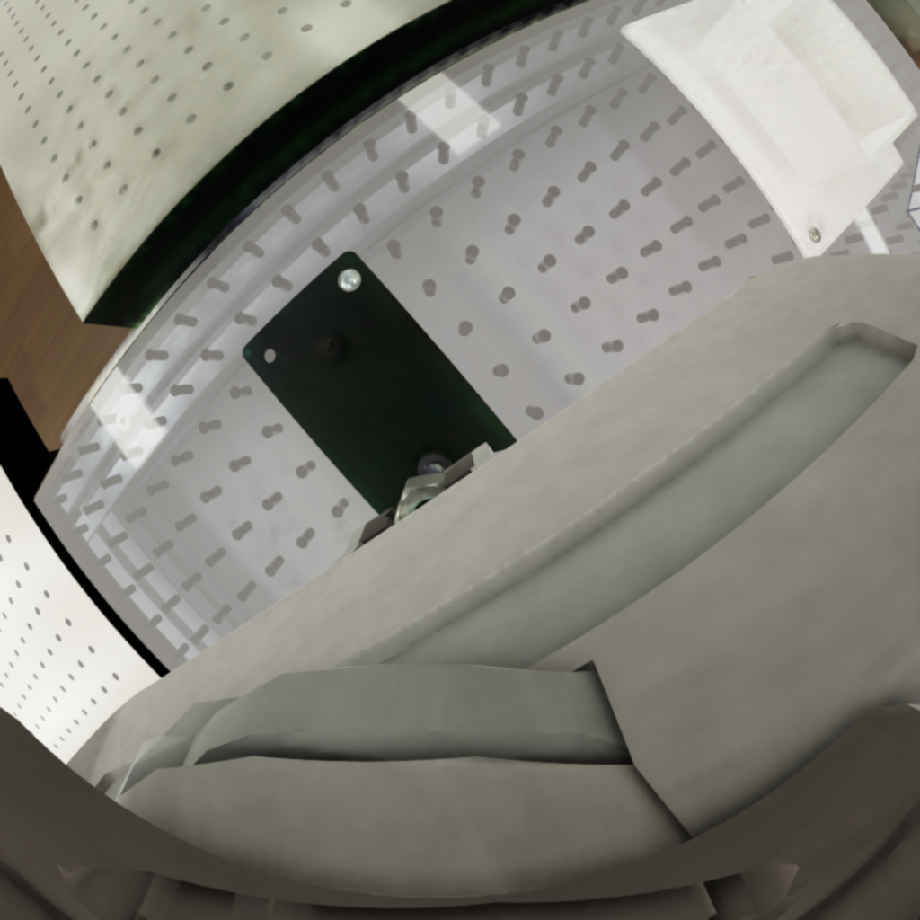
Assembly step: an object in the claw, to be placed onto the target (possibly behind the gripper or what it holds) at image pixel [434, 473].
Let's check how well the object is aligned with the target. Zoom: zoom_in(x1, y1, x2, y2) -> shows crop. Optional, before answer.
zoom_in(370, 430, 500, 560)
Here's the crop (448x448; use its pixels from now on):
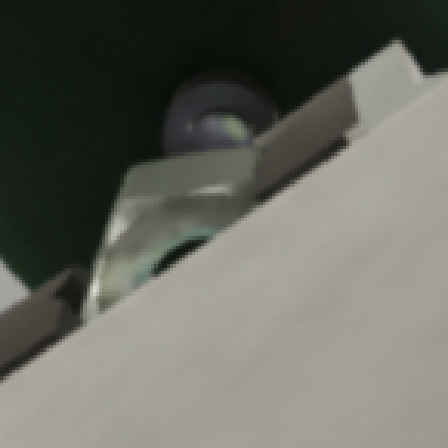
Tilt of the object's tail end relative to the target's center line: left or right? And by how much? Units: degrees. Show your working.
Leading end at (212, 256)
10 mm back along its center line: (210, 301)
If it were straight, that would be at (209, 290)
The difference has a component of 1.2 px right
At about 12.48 px/mm, that's 1.2 / 12.48 = 0.1 mm
Its tail end leans asin(0.1 / 10) = 1° that way, so its leading end points left
Answer: 1 degree right
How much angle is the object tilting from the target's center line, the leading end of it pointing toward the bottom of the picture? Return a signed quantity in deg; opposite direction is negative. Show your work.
Leading end at (212, 256)
10 mm back along its center line: (210, 301)
If it were straight, that would be at (209, 290)
The difference has a component of 10.4 px toward the bottom of the picture
At about 11.98 px/mm, that's 10.4 / 11.98 = 0.9 mm
Its tail end leans asin(0.9 / 10) = 5° that way, so its leading end points toward the top of the picture
Answer: -5
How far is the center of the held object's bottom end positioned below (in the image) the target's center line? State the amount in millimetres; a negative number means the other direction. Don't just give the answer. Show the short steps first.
Leading end at (212, 256), target at (219, 148)
Gap along the axis ≈ 54.8 mm
Pushed straight on, it lands at (223, 129)
Its miss has a component of 18.8 px toward the top of the picture
Scale that way ≈ 8.22 px/mm
Offset = 18.8 / 8.22 = 2.3 mm
Answer: -2.3
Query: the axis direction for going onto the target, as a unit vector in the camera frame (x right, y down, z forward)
[-0.03, -0.18, 0.98]
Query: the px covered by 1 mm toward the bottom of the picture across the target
8.2
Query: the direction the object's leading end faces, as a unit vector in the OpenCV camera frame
[-0.04, -0.27, 0.96]
